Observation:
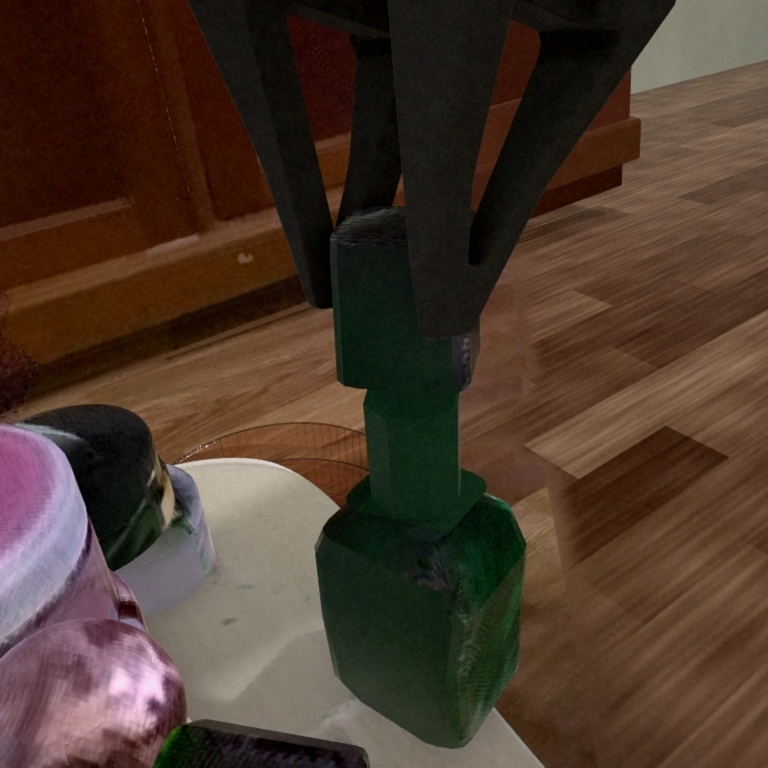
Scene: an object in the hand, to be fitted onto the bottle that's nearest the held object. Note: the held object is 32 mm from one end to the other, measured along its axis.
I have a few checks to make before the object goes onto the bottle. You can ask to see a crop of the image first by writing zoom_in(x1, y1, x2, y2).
zoom_in(270, 140, 590, 460)
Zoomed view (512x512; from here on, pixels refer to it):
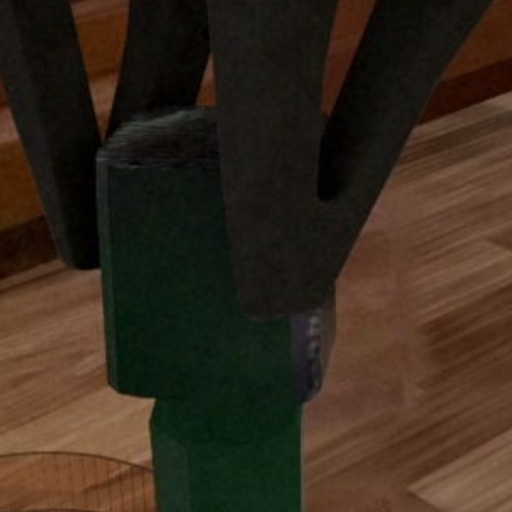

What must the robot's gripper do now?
It's lined up and straight, so slide it straight on.

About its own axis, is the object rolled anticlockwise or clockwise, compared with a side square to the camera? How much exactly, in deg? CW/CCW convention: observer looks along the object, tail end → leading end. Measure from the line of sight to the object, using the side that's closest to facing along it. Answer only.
13 degrees clockwise

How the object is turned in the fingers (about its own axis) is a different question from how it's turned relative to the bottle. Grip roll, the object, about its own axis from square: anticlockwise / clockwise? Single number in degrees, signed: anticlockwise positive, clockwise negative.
27
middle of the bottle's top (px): [227, 406]
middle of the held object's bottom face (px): [225, 351]
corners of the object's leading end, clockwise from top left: [149, 302], [341, 313], [315, 411], [96, 394]
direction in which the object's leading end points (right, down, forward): [0.06, 0.86, 0.51]
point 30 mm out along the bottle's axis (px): [217, 219]
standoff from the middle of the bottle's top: 9.4 mm
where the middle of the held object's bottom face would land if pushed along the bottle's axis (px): [227, 406]
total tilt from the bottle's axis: 1 degree
